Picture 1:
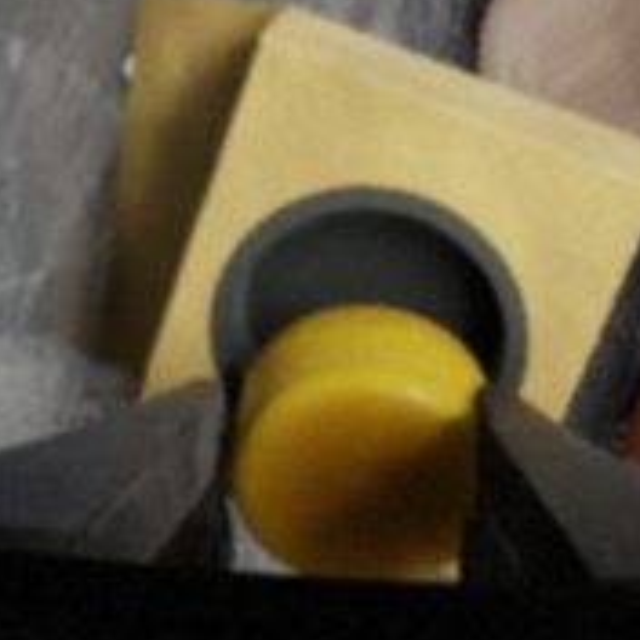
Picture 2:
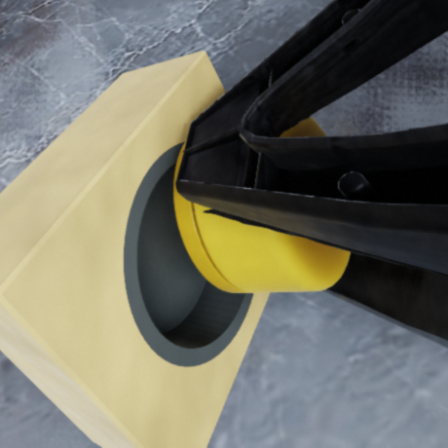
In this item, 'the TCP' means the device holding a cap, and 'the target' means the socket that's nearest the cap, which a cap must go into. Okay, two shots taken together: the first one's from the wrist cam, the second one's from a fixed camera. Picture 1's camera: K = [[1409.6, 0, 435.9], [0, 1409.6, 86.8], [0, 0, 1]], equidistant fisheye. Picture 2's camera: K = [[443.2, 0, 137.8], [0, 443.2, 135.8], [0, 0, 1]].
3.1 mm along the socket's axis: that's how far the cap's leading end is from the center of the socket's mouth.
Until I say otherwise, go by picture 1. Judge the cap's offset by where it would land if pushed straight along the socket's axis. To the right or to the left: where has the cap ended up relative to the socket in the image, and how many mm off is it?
To the right, 1.9 mm

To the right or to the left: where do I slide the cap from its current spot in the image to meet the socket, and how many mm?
To the left, 1.9 mm

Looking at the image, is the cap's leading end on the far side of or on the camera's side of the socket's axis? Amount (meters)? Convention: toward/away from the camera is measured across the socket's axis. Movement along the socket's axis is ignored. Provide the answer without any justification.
Far side, 0.0083 m

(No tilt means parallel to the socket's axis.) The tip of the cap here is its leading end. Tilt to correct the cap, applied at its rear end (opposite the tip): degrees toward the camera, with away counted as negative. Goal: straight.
6°

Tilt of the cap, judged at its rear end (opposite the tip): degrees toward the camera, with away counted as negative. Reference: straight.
-6°

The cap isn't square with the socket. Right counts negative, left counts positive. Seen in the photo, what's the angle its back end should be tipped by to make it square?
6°
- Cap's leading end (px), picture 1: (365,415)
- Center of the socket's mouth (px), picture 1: (367,340)
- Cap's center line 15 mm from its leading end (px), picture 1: (363,485)
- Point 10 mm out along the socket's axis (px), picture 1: (359,373)
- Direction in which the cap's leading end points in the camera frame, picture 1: [-0.03, -0.32, 0.95]
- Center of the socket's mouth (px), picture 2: (202,248)
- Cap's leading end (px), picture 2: (228,205)
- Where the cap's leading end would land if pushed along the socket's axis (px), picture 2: (214,205)
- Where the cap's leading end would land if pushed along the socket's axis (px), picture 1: (368,404)

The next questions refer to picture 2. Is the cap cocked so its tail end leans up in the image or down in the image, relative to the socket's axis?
Up

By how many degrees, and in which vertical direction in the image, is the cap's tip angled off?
8° down
